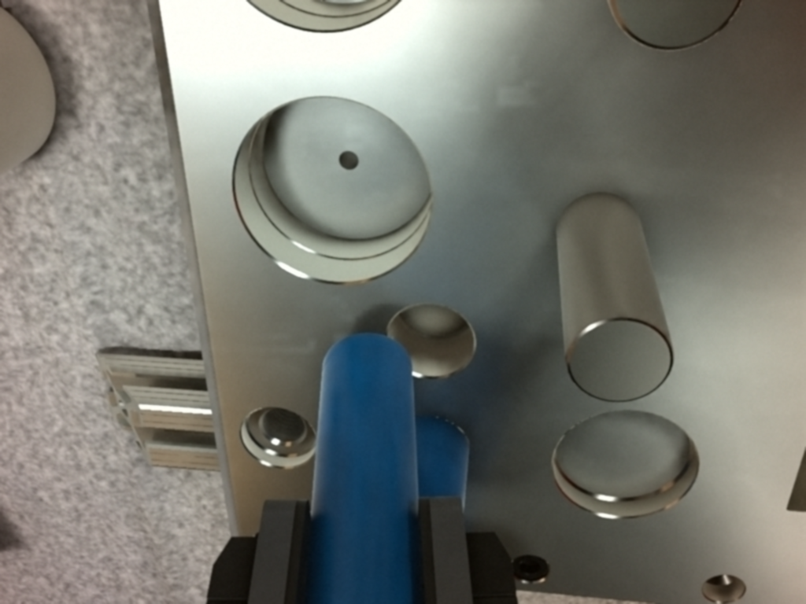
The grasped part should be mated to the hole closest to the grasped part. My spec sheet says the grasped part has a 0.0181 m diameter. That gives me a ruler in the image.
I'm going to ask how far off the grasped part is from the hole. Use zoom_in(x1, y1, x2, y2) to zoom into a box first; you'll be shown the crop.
zoom_in(180, 184, 600, 604)
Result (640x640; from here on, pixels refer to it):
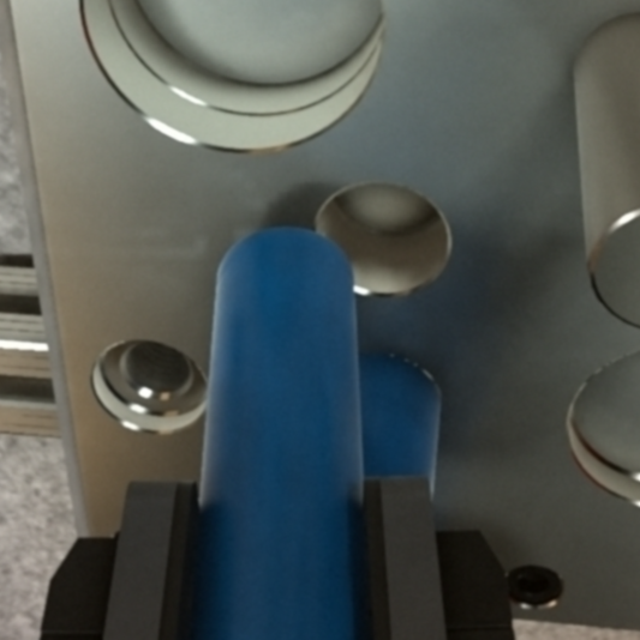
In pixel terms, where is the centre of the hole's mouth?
(381, 240)
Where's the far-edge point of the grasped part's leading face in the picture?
(275, 324)
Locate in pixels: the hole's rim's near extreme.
(395, 185)
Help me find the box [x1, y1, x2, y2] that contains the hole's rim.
[316, 183, 447, 294]
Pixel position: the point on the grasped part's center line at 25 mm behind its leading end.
(283, 419)
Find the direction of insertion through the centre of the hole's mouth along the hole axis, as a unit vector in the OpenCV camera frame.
[0.13, -0.52, 0.85]
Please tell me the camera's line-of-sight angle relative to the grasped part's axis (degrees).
42.3
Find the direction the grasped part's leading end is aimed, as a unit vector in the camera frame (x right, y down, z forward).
[-0.02, -0.62, 0.79]
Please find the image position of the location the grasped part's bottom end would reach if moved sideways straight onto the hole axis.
(373, 284)
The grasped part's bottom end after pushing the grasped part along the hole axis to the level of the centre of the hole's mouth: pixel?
(298, 232)
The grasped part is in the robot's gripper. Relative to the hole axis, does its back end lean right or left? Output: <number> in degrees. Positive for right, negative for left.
9.8
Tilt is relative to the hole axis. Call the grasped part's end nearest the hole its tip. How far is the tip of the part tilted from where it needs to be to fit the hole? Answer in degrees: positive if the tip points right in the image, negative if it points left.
-9.8°
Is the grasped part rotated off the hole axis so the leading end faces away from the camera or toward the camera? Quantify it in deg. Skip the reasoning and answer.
4.9° toward
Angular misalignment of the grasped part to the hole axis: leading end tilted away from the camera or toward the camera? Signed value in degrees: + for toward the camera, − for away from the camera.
4.9
